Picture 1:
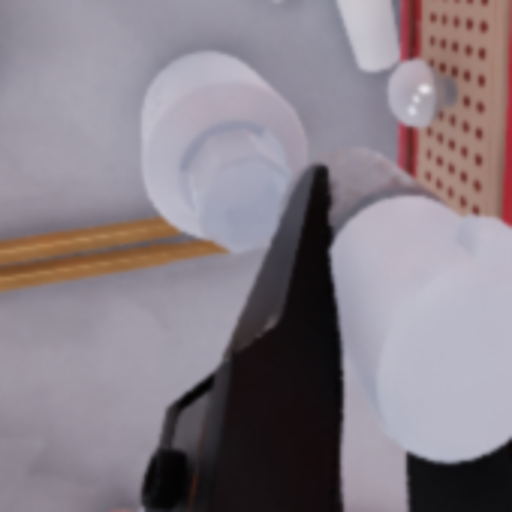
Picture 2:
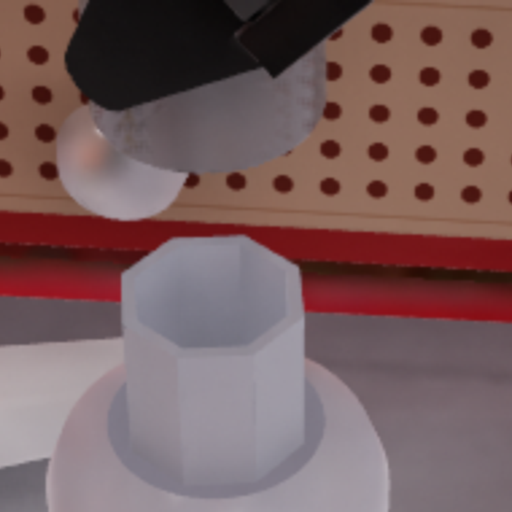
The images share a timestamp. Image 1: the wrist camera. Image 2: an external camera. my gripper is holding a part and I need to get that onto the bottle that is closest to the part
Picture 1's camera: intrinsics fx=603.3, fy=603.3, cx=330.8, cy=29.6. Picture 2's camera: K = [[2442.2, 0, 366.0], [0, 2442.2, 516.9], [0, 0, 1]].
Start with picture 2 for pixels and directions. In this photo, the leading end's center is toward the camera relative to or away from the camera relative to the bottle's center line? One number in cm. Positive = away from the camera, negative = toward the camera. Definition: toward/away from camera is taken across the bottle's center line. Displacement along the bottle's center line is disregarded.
1.53
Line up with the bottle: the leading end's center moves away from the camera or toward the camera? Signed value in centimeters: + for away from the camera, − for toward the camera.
-1.53
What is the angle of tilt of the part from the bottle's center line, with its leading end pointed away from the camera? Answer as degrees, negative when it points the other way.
0
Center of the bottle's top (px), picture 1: (247, 203)
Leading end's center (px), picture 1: (344, 213)
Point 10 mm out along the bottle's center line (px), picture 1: (257, 224)
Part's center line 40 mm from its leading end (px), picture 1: (453, 339)
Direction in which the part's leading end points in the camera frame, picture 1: [-0.30, -0.08, 0.95]
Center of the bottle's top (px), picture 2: (212, 295)
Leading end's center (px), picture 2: (208, 103)
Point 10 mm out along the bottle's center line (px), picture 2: (209, 221)
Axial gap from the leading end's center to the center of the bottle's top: 1.32 cm
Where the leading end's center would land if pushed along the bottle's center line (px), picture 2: (211, 201)
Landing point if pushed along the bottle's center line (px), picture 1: (323, 187)
